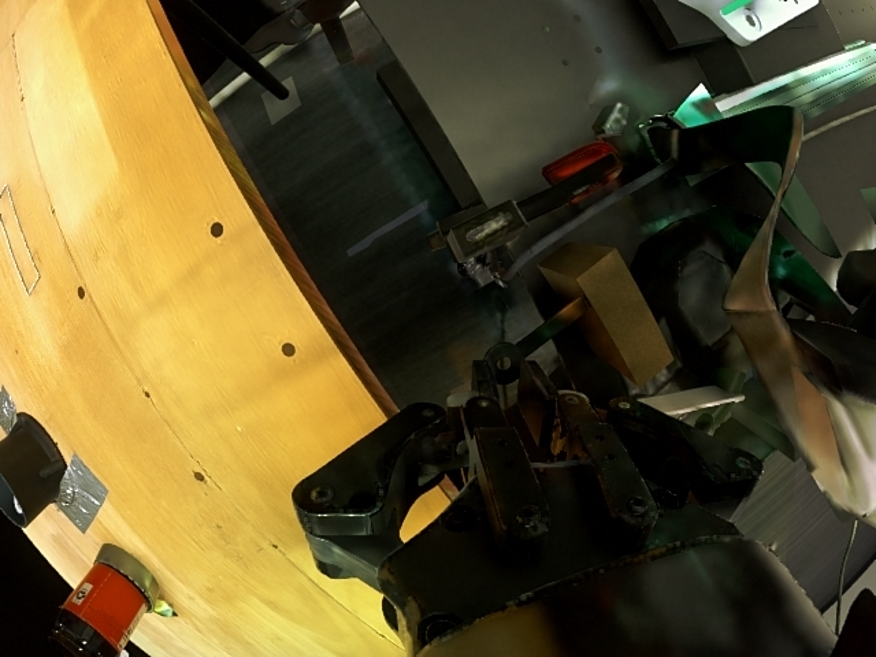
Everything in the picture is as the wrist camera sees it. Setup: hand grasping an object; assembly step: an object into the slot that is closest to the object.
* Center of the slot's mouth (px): [586, 300]
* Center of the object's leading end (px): [585, 302]
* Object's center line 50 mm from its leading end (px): [496, 370]
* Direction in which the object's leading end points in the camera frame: [0.79, -0.60, -0.14]
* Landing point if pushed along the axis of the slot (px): [588, 299]
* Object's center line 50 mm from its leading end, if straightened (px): [495, 369]

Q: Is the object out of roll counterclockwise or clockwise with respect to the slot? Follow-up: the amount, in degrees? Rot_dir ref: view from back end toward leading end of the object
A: Can't tell exactly from this view: probably between 17° clockwise and 18° counterclockwise. A closer look or another angle would help.

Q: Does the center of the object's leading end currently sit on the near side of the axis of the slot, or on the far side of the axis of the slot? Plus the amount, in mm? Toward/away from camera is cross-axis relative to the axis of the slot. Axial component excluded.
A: Hard to tell from this view: probably between 8.0 mm to the near side and 5.0 mm to the far side. A closer look or another angle would help.

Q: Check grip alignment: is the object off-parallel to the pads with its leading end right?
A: Yes
